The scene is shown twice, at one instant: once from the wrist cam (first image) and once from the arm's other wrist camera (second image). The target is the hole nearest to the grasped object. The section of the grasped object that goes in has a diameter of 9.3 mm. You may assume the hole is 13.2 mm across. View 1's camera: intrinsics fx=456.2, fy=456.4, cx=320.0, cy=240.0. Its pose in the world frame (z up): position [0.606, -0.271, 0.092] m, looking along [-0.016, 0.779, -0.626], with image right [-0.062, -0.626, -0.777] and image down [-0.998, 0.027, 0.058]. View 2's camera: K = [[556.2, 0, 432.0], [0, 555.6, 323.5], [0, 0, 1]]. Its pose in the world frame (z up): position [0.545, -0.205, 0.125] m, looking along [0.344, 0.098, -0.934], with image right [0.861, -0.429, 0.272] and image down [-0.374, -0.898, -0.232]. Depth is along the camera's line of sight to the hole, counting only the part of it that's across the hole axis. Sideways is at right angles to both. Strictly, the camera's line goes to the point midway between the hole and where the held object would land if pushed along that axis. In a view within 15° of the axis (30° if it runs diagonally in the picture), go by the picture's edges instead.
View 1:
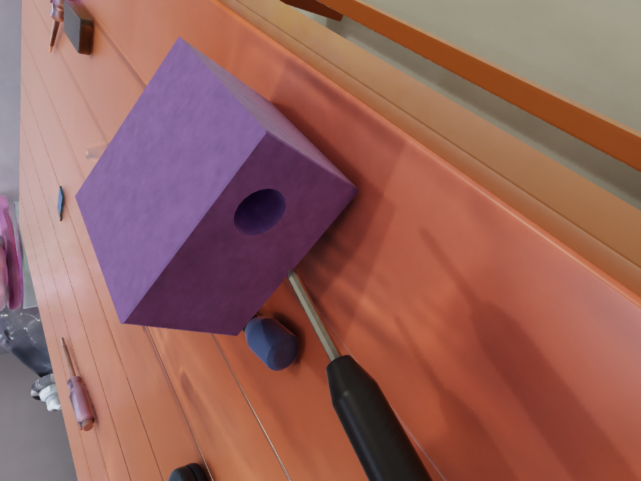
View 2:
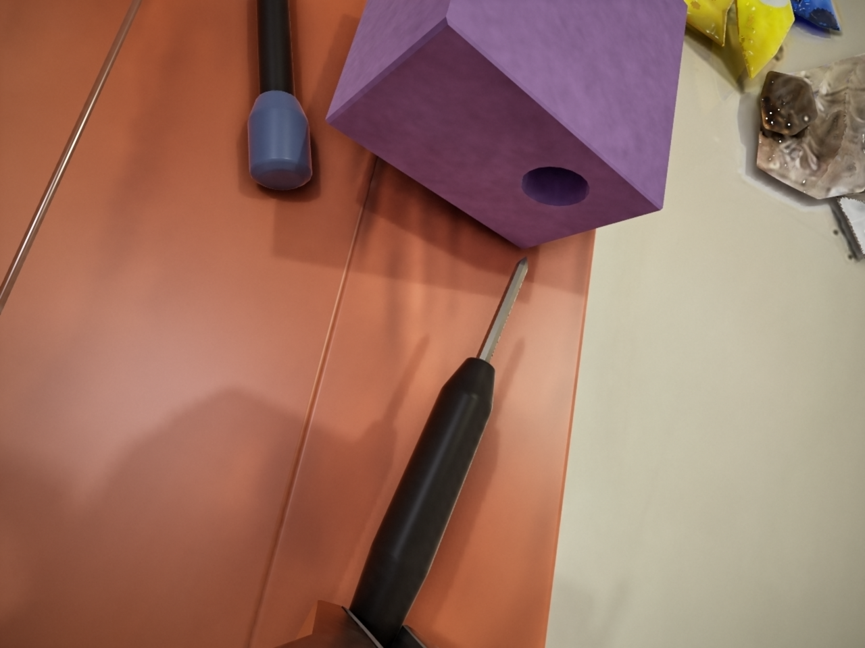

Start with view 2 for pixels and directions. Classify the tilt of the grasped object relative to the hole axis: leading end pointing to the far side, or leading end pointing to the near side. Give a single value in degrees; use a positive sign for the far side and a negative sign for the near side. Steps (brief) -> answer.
If it were straight, the grasped object would be seen about 64° from end-on
It's seen about 61° from end-on
Its back end leans 64 - 61 = 3° to the near side, so its leading end points to the far side
Answer: 3
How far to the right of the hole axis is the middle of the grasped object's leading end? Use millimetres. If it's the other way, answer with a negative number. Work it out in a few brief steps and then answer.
Leading end at (526, 255), hole at (554, 187)
Gap along the axis ≈ 16.0 mm
Pushed straight in, it lands at (541, 181)
Its miss has a component of 14.0 px left
Scale that way ≈ 5.27 px/mm
Offset = 14.0 / 5.27 = 2.7 mm
Answer: -2.7
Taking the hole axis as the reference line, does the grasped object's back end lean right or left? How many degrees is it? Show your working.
Leading end at (526, 255)
50 mm back along its center line: (414, 521)
If it were straight, that would be at (469, 540)
The difference has a component of 55.7 px left
At about 6.47 px/mm, that's 55.7 / 6.47 = 8.6 mm
Its back end leans asin(8.6 / 50) = 10° that way, so its leading end points right
Answer: 10 degrees left
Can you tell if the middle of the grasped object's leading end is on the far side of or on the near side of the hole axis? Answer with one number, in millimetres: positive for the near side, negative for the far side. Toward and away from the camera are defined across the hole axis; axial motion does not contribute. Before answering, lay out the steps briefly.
View 2: leading end at (526, 255), hole at (554, 187)
View 1: leading end at (288, 268), hole at (260, 212)
Let g be the gap along the axis, d the offset away from view 2's camera, and s the offset to the right in view 2
s ≈ -2.7 mm
In view 2 it looks 12.7 mm out along the axis: 0.84 g + 0.55 d + 0.01 s = 12.7
In view 1 it looks -2.3 mm across the axis (right is positive): 0.91 d + 0.41 s = -2.3
Solving: g = 16.0 mm, d = -1.3 mm
Answer: 1.3
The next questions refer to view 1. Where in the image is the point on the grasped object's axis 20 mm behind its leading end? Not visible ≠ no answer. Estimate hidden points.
(331, 350)
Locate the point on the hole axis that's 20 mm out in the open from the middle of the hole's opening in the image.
(303, 270)
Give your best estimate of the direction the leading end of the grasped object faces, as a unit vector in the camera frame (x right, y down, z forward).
[-0.45, -0.76, 0.48]
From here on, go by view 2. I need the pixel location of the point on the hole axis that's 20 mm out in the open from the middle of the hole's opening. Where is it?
(536, 280)
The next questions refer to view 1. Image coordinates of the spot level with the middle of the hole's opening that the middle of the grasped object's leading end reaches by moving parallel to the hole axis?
(255, 223)
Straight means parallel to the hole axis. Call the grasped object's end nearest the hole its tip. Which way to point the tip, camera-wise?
Away from the camera.
